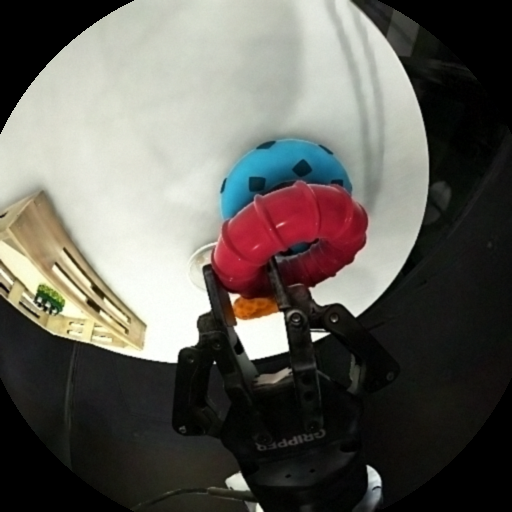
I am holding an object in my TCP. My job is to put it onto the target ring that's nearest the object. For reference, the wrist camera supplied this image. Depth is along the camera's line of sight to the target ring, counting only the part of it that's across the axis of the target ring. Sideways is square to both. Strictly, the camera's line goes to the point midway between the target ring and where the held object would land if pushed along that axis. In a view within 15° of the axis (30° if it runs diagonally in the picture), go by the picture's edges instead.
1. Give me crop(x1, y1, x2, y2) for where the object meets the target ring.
crop(180, 110, 400, 330)
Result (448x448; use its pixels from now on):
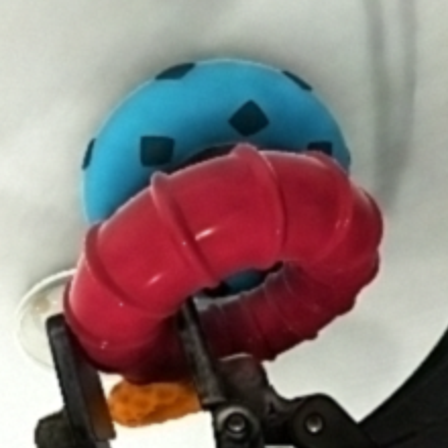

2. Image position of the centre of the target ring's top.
(232, 220)

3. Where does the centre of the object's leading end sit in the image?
(216, 254)

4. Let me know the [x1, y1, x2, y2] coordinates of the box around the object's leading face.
[81, 146, 333, 324]

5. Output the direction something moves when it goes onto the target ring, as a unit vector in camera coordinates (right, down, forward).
[-0.10, -0.75, 0.65]

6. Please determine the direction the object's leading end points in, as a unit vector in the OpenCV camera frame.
[-0.24, -0.82, 0.51]

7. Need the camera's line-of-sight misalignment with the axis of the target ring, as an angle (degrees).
42°

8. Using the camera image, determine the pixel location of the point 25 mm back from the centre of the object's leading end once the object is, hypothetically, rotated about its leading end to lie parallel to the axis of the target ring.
(235, 317)

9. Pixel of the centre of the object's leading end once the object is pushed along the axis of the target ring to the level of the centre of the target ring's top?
(209, 231)

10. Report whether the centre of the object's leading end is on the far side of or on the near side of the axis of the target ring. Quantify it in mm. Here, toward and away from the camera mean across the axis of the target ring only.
far side, 1.2 mm

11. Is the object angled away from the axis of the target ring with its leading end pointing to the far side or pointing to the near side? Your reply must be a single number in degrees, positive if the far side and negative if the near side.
-11

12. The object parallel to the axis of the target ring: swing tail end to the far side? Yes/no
no

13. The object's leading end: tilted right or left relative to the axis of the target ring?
left

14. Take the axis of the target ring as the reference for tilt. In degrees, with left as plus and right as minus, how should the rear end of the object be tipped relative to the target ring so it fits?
+5°
